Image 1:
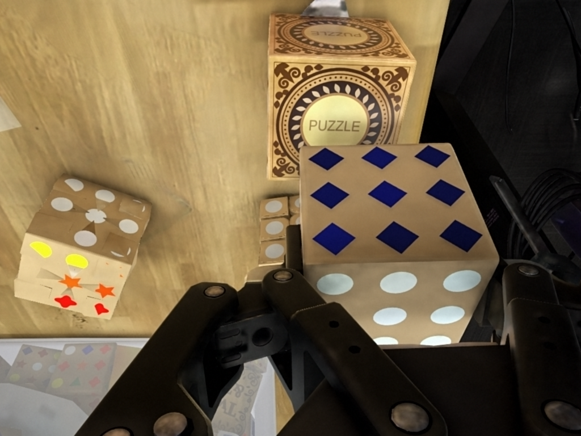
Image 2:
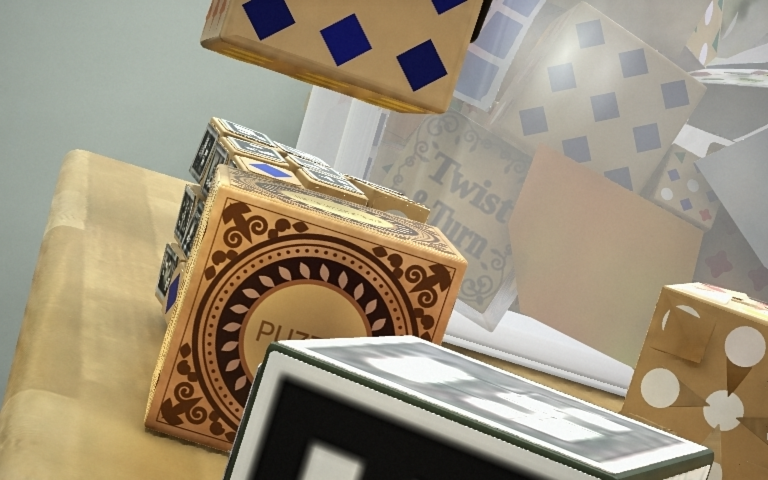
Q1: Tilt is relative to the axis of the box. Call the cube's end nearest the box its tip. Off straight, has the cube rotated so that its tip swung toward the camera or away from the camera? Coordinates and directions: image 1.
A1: Toward the camera
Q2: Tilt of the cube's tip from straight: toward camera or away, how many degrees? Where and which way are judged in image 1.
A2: Toward, 5°
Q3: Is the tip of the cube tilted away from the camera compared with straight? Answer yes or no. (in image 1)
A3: no
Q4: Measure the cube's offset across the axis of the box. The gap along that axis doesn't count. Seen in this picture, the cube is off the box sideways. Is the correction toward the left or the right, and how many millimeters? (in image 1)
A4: Toward the left, 6 mm
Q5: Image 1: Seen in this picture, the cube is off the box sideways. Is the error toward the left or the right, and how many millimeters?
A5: Toward the right, 6 mm
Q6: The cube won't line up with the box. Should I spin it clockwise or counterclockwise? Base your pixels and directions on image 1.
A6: Spin it 4° clockwise.
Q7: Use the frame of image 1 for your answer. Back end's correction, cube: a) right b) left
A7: a
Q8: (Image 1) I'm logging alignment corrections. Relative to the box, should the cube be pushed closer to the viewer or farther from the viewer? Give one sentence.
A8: It should be pushed closer to the viewer.
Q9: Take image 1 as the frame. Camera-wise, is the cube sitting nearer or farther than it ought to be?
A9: farther
